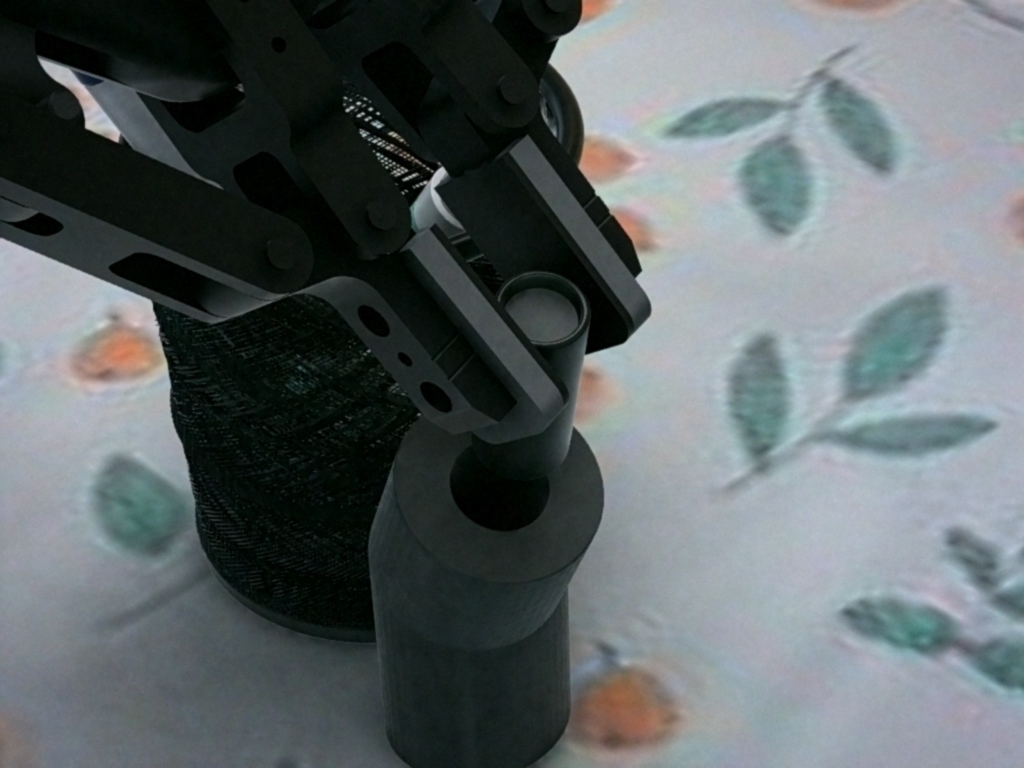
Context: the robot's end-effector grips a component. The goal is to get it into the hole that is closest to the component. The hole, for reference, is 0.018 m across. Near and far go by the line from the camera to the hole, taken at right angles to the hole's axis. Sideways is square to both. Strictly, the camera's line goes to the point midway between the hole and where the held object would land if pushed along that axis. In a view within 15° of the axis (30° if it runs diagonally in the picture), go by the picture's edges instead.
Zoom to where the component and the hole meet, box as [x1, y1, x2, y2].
[320, 300, 700, 680]
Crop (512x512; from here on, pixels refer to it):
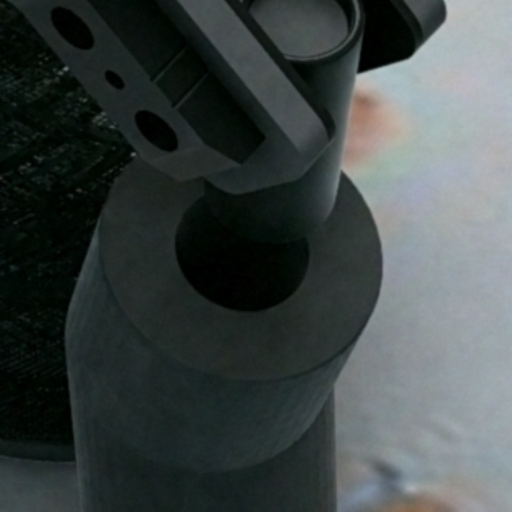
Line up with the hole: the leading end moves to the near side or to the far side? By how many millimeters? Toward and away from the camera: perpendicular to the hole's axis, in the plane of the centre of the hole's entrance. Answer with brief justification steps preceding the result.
Leading end at [269, 187], hole at [242, 248]
Gap along the axis ≈ 8.2 mm
Pushed straight in, it lands at [257, 215]
Its miss has a component of 36.7 px to the far side
Scale that way ≈ 6.68 px/mm
Offset = 36.7 / 6.68 = 5.5 mm
=> near side, 5.5 mm
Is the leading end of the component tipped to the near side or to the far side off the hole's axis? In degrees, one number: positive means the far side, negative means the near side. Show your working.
If it were straight, the component would be seen about 29° from end-on
It's seen about 33° from end-on
Its tail end leans 33 - 29 = 4° to the far side, so its leading end points to the near side
=> -4
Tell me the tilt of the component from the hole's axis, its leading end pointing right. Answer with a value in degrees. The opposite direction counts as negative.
8
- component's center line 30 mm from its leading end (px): [291, 55]
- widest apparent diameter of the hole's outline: 137 px
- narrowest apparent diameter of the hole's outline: 121 px
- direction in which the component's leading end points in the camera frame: [-0.09, 0.56, 0.82]
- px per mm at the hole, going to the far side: 6.7
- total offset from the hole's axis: 5.5 mm
